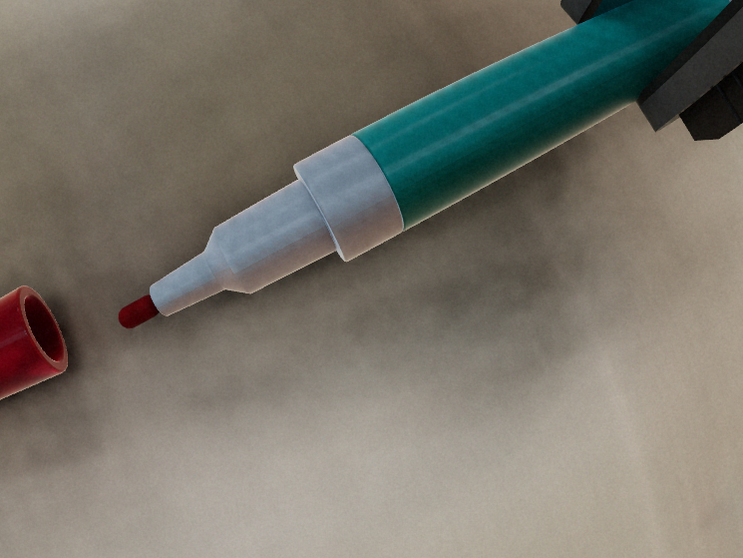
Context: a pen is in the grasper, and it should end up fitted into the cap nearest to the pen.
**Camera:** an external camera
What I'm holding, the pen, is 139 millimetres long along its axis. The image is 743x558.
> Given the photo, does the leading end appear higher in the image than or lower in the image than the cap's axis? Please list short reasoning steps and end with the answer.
Leading end at [120, 322], cap at [44, 328]
Gap along the axis ≈ 14.5 mm
Pushed straight in, it lands at [42, 359]
Its miss has a component of 27.8 px toward the bottom of the picture
Scale that way ≈ 5.97 px/mm
Offset = 27.8 / 5.97 = 4.7 mm
Answer: Lower

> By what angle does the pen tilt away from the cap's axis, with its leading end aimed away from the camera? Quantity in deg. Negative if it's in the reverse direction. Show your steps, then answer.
If it were straight, the pen would be seen about 79° from end-on
It's seen about 67° from end-on
Its back end leans 79 - 67 = 12° nearer to the camera, so its leading end points further from the camera
Answer: 12

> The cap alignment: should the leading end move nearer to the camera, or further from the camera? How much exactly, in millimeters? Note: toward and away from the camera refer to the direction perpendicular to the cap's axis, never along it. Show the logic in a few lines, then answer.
Leading end at [120, 322], cap at [44, 328]
Gap along the axis ≈ 14.5 mm
Pushed straight in, it lands at [42, 359]
Its miss has a component of 15.2 px nearer to the camera
Scale that way ≈ 2.0 px/mm
Offset = 15.2 / 2.0 = 7.6 mm
Answer: Further, 7.6 mm

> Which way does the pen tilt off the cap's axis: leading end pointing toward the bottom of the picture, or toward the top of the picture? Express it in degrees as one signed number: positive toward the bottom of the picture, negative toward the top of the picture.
3

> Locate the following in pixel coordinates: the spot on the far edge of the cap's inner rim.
[54, 324]

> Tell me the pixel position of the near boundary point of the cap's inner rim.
[33, 332]

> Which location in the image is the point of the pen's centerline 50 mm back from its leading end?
[412, 164]

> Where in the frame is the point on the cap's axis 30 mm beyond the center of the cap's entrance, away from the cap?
[198, 252]

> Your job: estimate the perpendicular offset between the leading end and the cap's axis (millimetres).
8.9 mm
